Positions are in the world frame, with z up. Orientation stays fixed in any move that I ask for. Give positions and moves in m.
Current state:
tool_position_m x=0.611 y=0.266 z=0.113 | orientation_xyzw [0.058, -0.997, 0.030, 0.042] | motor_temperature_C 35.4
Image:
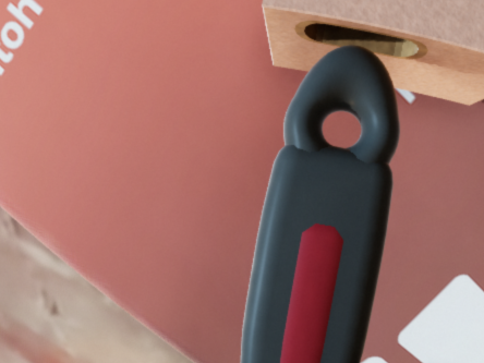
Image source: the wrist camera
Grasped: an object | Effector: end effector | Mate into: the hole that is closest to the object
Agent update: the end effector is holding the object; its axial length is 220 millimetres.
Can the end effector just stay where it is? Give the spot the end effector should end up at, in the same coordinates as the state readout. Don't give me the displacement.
x=0.611 y=0.266 z=0.113
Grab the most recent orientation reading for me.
[0.058, -0.997, 0.030, 0.042]
